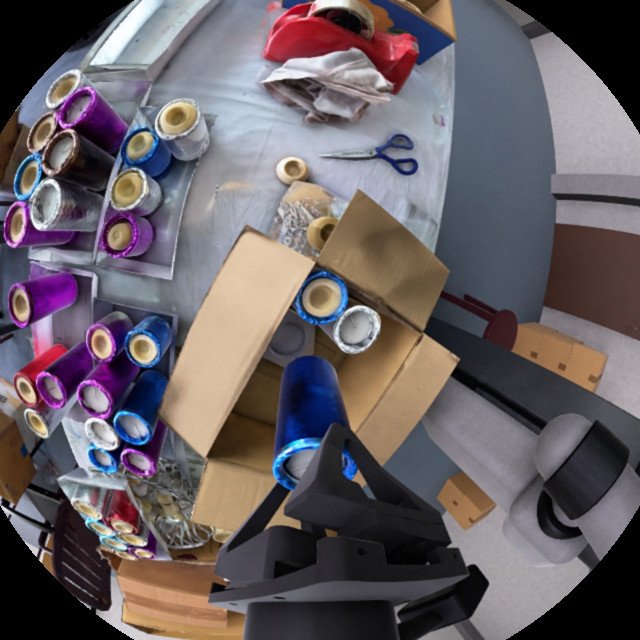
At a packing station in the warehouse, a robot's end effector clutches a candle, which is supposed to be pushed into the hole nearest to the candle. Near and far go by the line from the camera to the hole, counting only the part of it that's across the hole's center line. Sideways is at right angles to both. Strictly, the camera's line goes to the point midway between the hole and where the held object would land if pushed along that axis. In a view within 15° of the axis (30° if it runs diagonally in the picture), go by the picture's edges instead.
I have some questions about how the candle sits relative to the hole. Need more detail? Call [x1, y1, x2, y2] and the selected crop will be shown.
[190, 300, 410, 520]
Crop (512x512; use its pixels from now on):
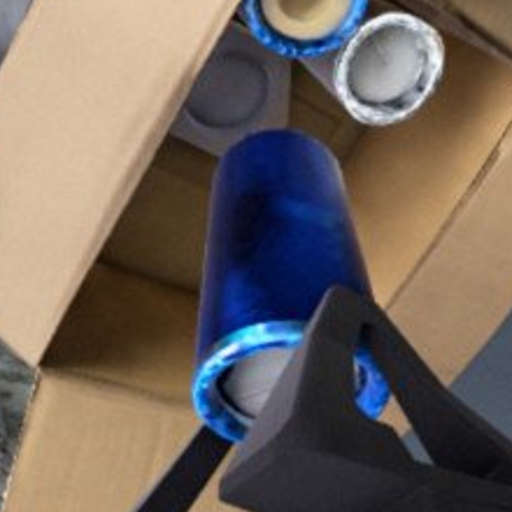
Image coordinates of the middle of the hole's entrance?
(228, 95)
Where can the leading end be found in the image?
(277, 183)
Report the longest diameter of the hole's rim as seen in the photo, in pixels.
94 px
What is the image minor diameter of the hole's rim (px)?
86 px
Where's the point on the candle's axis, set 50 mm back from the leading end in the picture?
(283, 262)
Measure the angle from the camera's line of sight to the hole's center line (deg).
23.4°
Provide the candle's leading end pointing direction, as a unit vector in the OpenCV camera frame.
[-0.07, -0.32, 0.95]
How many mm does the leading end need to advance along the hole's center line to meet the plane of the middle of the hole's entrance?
Unclear at this size: roughly 86 to 120 mm. A closer look would help.
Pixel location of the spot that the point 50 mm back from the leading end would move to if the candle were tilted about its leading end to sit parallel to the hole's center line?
(317, 255)
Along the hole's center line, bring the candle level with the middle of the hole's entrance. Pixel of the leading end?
(228, 91)
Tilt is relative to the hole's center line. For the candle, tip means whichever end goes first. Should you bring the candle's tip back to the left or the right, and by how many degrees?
The left, 12.7°
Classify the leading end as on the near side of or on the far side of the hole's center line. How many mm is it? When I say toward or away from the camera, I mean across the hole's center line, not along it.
near side, 2 mm
